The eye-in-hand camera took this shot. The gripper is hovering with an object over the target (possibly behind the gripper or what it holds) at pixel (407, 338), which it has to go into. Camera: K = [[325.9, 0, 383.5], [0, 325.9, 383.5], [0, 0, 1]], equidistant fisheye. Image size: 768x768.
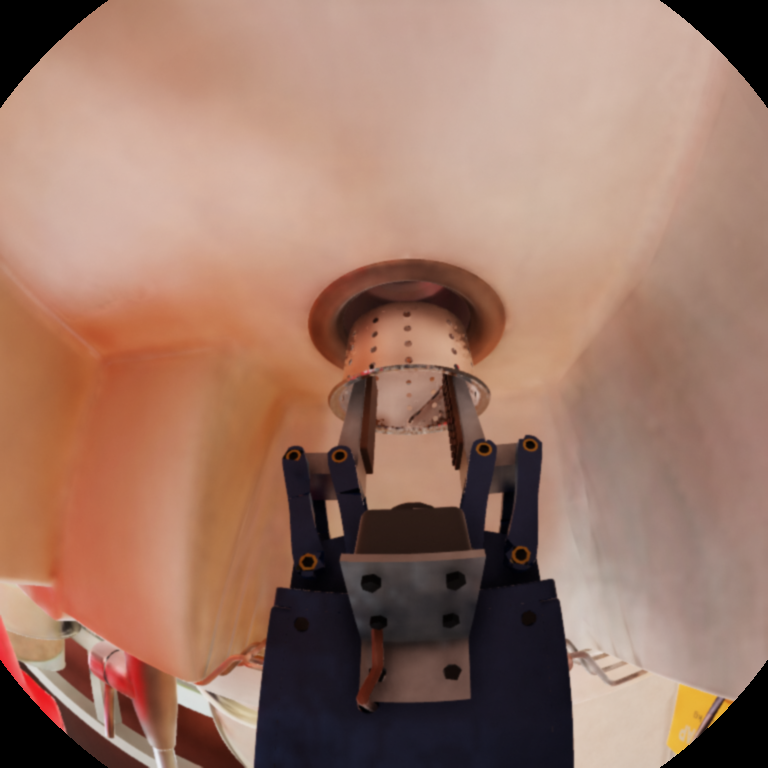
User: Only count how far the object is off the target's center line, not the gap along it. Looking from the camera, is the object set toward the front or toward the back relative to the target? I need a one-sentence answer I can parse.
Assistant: It is set toward the front.

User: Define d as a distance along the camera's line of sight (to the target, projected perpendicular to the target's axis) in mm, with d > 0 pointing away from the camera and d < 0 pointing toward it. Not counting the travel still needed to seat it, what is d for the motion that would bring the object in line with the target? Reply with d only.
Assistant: 5.8
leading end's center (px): (407, 337)
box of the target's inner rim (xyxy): [328, 282, 486, 377]
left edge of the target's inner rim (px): (329, 342)
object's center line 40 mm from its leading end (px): (409, 404)
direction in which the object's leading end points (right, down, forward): [0.01, -0.88, 0.47]
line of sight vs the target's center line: 54°
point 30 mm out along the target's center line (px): (409, 384)
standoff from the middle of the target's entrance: 3.8 mm
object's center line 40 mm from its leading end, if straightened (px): (409, 404)
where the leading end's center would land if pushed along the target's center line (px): (407, 332)
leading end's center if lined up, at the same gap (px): (407, 343)
